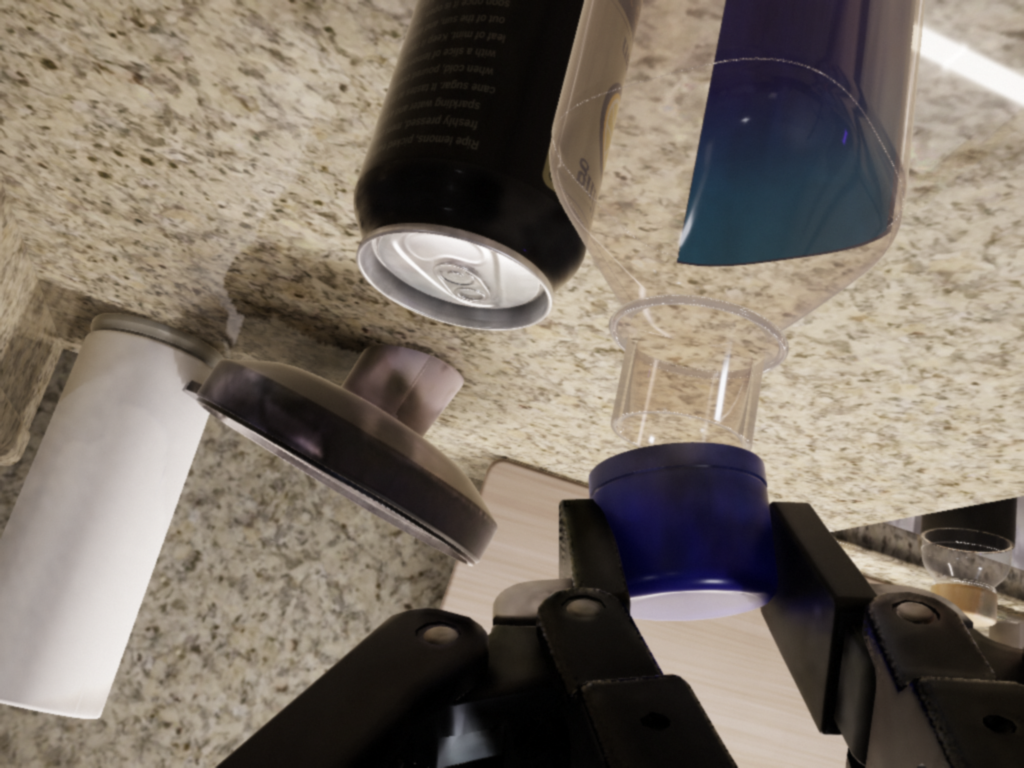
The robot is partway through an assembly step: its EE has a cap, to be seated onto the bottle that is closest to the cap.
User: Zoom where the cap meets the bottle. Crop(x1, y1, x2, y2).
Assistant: crop(500, 330, 850, 680)
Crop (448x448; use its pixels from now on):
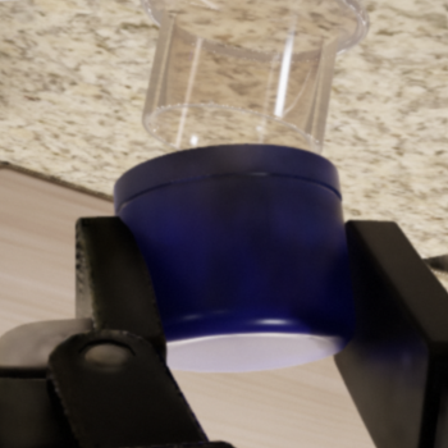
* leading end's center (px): (224, 183)
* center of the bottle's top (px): (230, 136)
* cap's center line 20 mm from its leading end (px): (238, 327)
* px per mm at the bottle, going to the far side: 2.3
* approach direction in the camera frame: [0.22, -0.91, 0.34]
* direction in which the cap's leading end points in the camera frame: [-0.02, -0.91, 0.42]
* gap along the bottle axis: 7 mm
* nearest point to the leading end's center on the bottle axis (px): (222, 183)
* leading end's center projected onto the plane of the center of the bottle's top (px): (232, 136)
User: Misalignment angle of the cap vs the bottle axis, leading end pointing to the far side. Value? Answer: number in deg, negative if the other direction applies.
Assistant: 2.9
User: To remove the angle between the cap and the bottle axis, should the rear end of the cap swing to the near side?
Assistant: no
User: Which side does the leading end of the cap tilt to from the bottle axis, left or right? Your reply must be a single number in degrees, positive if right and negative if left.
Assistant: -14.3
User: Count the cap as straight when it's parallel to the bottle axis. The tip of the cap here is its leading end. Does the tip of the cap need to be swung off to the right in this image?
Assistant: Yes.
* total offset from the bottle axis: 0 mm
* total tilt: 14.6 degrees
